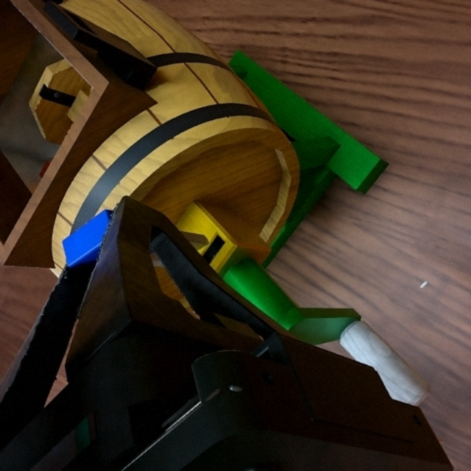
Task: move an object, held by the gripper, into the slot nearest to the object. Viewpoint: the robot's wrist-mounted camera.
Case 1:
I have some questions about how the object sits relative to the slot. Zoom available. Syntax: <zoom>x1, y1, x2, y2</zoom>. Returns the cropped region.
<zoom>40, 90, 320, 370</zoom>
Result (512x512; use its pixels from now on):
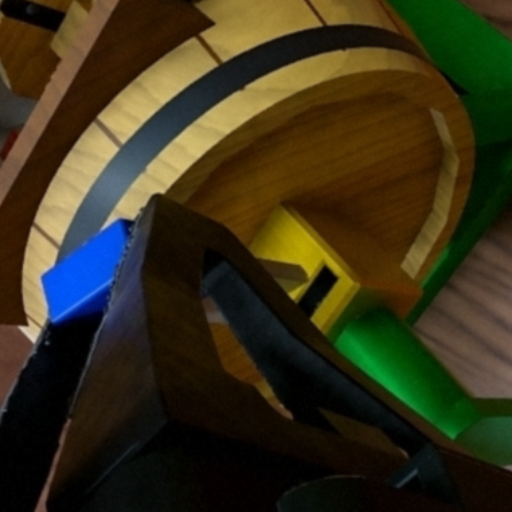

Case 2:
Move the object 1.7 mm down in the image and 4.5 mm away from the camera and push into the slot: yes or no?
No. Twist the object 23 degrees counterclockwise, as seen from its rear end. Then make that move, and push it straight in.

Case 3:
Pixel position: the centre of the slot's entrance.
[303, 307]

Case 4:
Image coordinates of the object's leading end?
[276, 296]

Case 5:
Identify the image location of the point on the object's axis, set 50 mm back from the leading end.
[87, 272]

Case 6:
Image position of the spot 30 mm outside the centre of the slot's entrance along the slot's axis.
[210, 297]

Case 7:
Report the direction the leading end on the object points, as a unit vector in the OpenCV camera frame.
[0.56, 0.10, 0.82]

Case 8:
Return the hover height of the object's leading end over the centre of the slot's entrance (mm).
15.2 mm

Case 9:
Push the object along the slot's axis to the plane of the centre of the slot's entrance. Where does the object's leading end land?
[320, 301]

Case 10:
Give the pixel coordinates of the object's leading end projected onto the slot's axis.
[258, 302]

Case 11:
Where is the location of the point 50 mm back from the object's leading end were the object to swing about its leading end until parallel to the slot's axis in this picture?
[85, 273]

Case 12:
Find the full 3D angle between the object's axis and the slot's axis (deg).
0 degrees
